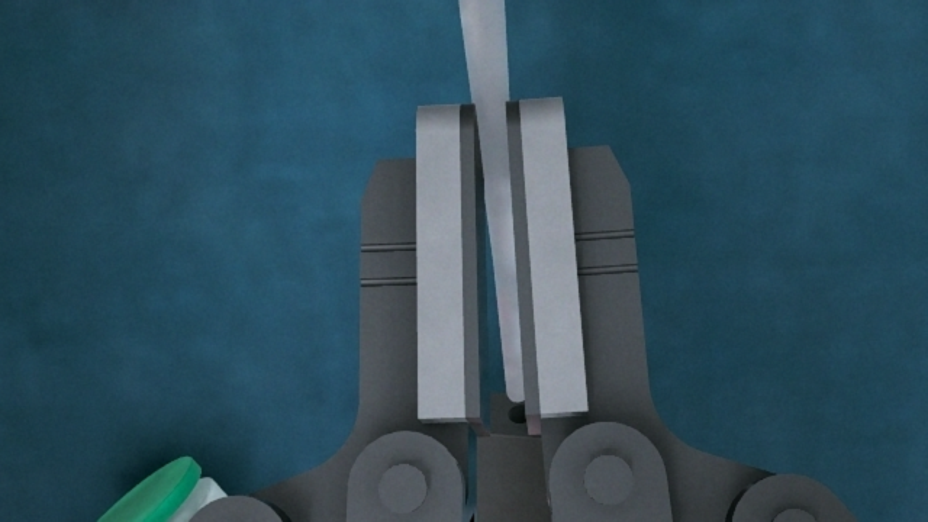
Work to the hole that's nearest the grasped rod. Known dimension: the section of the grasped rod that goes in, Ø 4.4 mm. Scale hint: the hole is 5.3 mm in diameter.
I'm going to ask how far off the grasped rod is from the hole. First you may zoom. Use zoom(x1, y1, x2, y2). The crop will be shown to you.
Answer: zoom(390, 230, 630, 470)
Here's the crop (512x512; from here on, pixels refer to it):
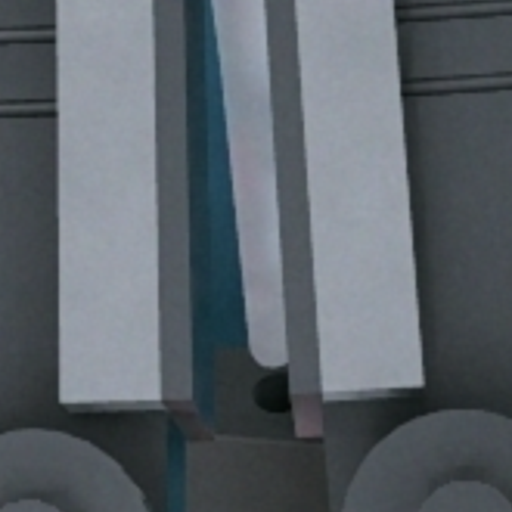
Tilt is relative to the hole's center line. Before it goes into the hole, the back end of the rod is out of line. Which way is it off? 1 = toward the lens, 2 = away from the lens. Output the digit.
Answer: 1
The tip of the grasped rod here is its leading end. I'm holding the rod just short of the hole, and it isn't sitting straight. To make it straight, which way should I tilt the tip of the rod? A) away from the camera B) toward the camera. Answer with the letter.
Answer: B
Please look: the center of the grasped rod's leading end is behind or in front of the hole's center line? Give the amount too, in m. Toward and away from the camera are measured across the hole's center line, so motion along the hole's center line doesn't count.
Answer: in front, 0.0004 m
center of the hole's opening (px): [278, 392]
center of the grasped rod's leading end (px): [272, 348]
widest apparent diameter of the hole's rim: 54 px
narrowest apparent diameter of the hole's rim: 39 px
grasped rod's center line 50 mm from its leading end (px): [251, 120]
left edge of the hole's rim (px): [251, 395]
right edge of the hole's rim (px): [305, 390]
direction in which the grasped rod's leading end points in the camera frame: [0.08, 0.46, 0.88]
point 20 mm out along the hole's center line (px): [265, 244]
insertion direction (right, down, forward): [0.10, 0.78, 0.62]
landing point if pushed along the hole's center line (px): [277, 396]
